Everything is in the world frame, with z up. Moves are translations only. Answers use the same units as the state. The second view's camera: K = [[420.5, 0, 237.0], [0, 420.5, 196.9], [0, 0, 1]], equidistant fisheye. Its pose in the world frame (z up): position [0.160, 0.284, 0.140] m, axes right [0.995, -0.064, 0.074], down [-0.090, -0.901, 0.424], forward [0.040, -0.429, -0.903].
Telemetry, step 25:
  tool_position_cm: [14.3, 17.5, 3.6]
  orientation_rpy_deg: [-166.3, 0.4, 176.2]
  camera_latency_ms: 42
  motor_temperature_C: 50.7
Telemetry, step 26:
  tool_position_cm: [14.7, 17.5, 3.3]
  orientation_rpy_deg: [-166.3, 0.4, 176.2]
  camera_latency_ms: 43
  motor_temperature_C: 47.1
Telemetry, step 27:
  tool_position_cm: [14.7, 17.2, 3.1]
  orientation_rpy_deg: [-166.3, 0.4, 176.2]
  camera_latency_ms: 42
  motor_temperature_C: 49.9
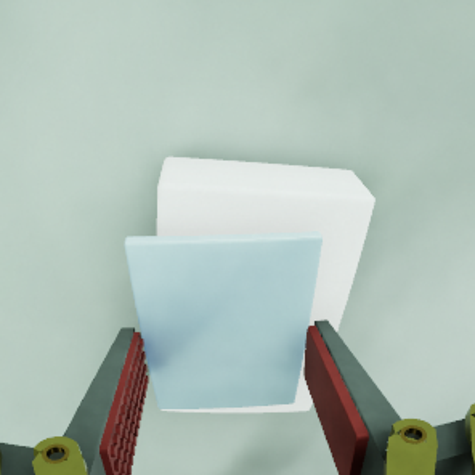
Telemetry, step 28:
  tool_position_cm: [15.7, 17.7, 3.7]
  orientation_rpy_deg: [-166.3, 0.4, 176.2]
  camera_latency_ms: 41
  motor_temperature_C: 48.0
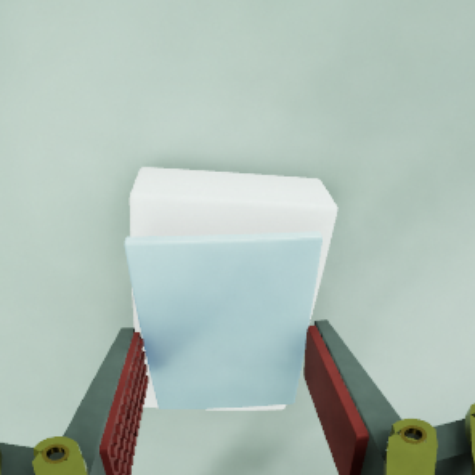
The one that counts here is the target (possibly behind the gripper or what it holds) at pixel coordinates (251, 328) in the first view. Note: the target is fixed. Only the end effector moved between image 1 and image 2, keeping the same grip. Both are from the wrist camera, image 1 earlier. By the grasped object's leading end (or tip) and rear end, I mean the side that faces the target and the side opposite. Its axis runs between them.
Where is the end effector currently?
[15.7, 17.7, 3.7]

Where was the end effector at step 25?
[14.3, 17.5, 3.6]

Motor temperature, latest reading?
48.0 C
